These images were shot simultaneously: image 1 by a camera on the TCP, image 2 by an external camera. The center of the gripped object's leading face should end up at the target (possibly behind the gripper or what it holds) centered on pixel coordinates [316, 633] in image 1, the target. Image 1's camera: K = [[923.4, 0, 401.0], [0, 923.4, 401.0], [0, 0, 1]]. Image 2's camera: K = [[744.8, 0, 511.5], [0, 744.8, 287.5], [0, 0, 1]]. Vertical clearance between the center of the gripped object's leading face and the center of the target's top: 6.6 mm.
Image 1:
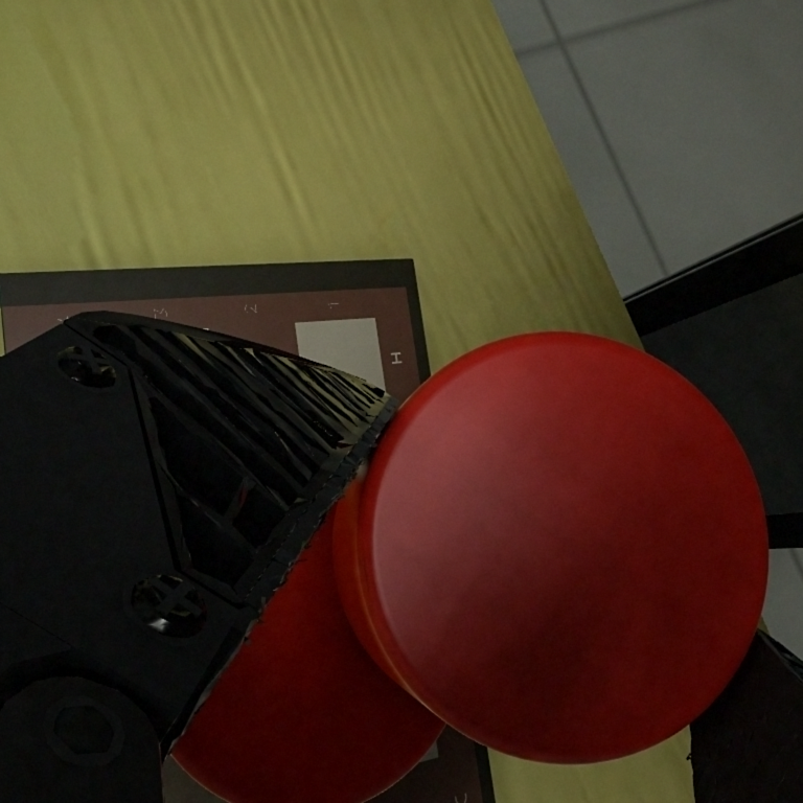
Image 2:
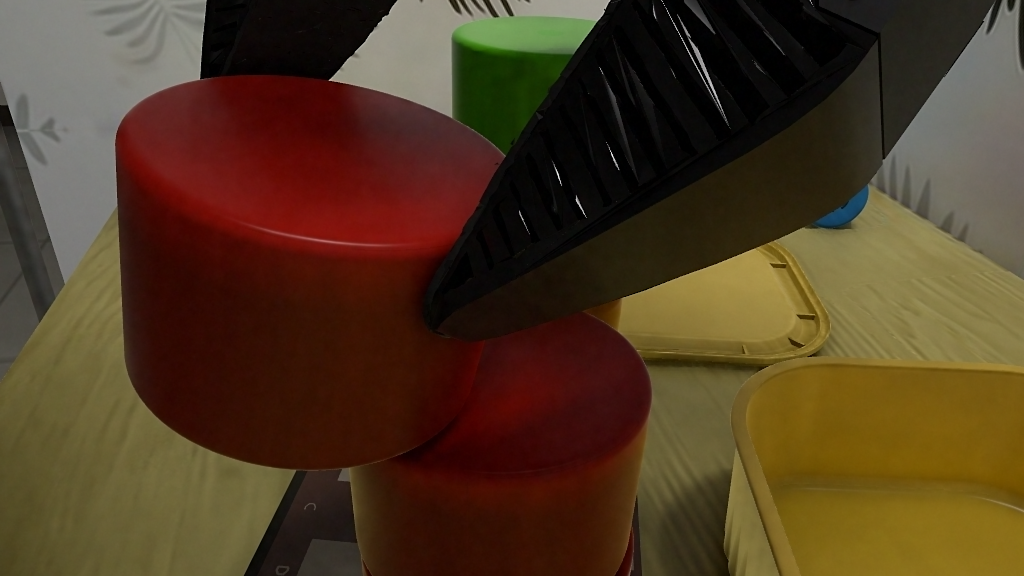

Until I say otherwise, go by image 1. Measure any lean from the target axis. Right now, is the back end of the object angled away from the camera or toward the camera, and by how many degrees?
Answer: Toward the camera, 12.0 degrees
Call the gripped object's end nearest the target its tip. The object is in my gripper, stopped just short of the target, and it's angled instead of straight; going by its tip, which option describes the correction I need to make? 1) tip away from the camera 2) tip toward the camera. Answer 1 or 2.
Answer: 2
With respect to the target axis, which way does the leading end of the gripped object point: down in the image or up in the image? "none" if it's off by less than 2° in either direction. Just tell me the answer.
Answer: none
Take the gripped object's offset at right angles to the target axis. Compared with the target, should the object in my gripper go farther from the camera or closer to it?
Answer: It should go closer to the camera.
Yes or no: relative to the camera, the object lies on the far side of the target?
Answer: Yes
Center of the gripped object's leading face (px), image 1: [496, 545]
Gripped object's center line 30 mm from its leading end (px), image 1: [557, 540]
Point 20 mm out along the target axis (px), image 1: [359, 641]
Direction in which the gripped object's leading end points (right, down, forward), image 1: [-0.17, 0.17, 0.97]
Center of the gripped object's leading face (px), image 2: [310, 350]
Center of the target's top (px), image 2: [498, 366]
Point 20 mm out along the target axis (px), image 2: [501, 266]
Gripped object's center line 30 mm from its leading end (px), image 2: [331, 187]
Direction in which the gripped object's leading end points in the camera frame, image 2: [-0.24, 0.82, 0.52]
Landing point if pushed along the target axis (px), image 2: [314, 383]
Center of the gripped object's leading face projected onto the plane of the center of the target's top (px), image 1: [477, 546]
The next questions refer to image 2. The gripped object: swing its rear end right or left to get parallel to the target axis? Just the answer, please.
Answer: Left
